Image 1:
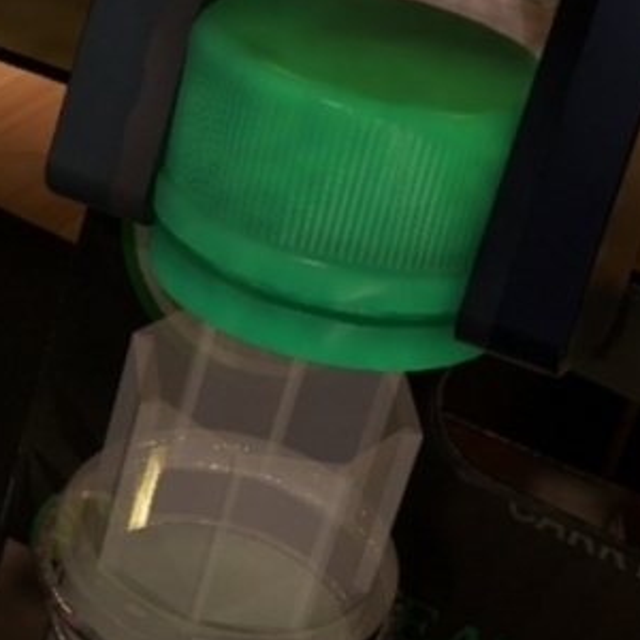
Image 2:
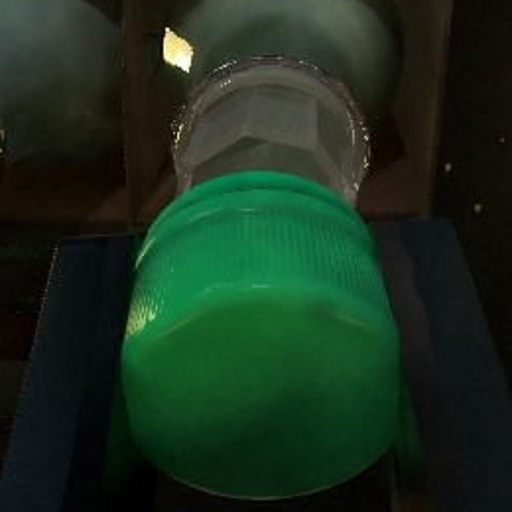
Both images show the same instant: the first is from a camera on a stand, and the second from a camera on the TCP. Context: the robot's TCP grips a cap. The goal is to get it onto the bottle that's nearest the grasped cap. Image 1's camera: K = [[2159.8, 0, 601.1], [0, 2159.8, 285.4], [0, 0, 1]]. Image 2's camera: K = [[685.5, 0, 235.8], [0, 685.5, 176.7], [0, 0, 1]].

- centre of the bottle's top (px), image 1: (278, 384)
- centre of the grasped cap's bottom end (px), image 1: (329, 285)
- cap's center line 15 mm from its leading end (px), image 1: (374, 85)
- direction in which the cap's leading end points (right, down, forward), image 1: [-0.25, 0.89, 0.38]
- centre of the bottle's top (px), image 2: (262, 211)
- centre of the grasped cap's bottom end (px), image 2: (257, 274)
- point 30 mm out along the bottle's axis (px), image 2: (238, 401)
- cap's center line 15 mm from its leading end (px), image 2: (263, 379)
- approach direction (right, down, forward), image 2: [0.09, -0.41, 0.91]
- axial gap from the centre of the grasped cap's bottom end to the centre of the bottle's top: 6.4 mm
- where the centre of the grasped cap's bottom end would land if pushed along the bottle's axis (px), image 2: (261, 243)
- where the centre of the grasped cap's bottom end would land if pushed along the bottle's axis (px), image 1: (306, 360)
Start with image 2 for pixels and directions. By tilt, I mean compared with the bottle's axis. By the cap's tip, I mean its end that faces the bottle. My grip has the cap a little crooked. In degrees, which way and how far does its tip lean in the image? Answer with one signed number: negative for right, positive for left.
6°
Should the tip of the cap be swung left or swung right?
It should be swung right.
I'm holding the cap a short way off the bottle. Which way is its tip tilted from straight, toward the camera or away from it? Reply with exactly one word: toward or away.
toward
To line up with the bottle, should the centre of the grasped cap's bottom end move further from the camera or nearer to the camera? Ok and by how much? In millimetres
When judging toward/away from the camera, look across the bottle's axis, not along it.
nearer, 4.2 mm
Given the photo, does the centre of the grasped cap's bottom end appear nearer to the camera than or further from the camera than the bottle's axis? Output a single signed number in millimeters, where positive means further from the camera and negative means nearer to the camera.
4.2
